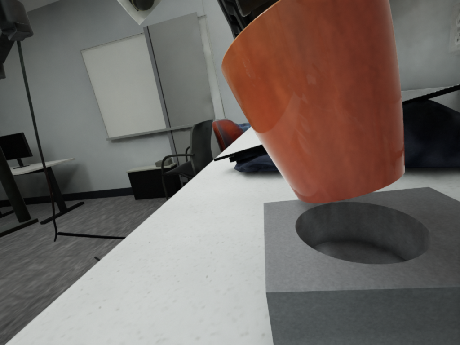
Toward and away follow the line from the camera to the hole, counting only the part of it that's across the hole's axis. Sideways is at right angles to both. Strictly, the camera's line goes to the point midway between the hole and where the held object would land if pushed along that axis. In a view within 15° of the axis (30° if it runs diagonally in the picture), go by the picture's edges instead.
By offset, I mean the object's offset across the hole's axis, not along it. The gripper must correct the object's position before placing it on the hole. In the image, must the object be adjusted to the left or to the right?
To the right
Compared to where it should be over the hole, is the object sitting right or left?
left
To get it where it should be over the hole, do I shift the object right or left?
right
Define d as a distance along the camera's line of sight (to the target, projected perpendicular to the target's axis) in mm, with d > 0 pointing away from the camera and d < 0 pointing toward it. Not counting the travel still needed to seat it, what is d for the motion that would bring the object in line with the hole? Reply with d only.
7.4
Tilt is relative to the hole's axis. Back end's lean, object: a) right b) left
b
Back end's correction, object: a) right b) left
a
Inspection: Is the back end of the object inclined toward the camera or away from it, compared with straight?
The back end is inclined 6° away from the camera.
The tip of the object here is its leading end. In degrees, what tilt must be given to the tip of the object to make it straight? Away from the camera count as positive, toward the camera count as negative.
+6°
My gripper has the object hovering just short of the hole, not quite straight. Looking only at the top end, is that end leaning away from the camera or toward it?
Away from the camera.
